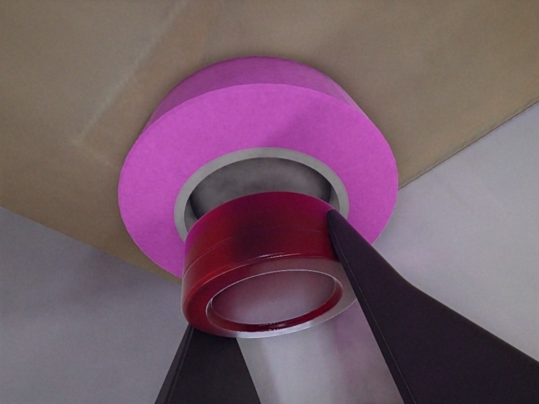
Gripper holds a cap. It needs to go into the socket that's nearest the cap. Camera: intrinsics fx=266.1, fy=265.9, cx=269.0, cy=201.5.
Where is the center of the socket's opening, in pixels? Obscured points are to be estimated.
(263,223)
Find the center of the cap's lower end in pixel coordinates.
(266,248)
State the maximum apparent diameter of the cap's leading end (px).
161 px
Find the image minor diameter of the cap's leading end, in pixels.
93 px
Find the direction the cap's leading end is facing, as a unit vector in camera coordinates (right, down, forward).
[-0.15, -0.71, 0.69]
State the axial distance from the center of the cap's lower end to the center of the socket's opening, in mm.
7.8 mm
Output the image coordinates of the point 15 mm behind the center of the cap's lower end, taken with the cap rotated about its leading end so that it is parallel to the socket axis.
(271,296)
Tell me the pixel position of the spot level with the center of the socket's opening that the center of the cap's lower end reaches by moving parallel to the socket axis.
(264,227)
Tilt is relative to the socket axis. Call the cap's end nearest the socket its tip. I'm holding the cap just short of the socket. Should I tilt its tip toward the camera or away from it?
Away from the camera.
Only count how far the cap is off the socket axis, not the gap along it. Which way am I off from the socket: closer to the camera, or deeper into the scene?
Deeper into the scene.
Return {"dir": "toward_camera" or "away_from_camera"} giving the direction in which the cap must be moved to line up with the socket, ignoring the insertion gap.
{"dir": "toward_camera"}
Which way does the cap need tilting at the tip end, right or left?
Right
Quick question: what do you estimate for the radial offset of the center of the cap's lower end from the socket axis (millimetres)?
2.1 mm
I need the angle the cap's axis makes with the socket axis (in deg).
6°
